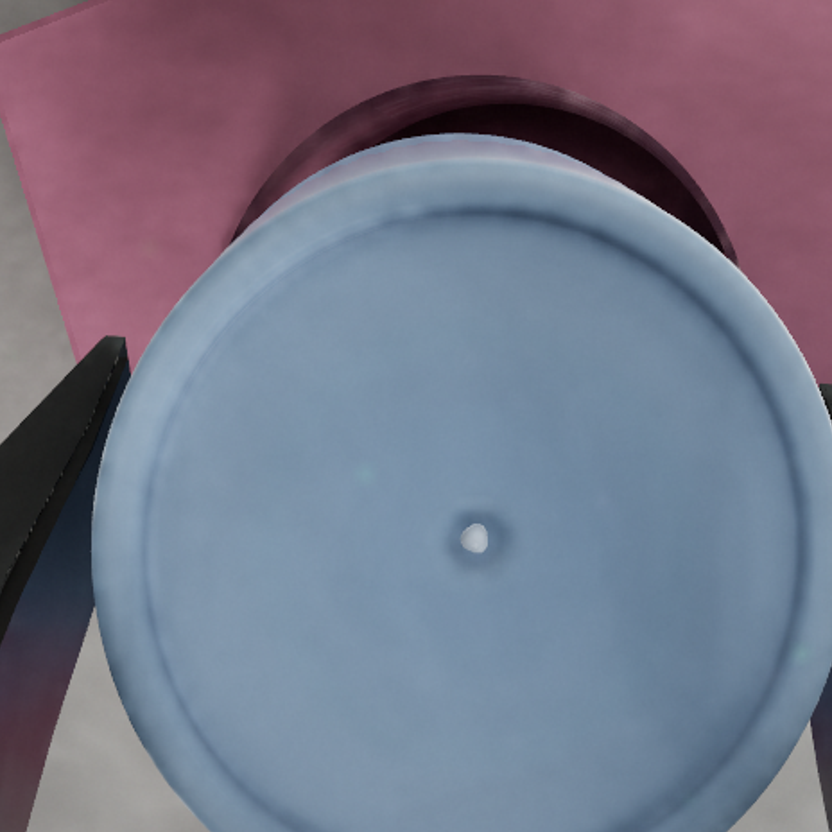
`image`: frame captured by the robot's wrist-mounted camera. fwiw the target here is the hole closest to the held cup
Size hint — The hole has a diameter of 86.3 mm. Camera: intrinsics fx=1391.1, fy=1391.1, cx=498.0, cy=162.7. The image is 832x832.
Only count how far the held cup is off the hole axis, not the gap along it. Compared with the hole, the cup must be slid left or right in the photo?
Right
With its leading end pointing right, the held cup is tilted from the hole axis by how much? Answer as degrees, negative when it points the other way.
-9
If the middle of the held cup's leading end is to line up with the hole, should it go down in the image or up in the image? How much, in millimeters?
up, 9 mm
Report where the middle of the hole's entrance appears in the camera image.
[474, 347]
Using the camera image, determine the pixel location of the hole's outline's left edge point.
[208, 346]
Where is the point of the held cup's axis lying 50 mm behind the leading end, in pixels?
[462, 450]
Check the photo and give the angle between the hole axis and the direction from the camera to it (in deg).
9°
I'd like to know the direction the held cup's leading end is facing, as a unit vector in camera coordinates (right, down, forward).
[-0.04, 0.09, 1.00]
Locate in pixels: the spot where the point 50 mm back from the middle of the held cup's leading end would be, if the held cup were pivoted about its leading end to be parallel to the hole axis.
[393, 452]
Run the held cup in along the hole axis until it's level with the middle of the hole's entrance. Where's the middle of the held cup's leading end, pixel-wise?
[466, 407]
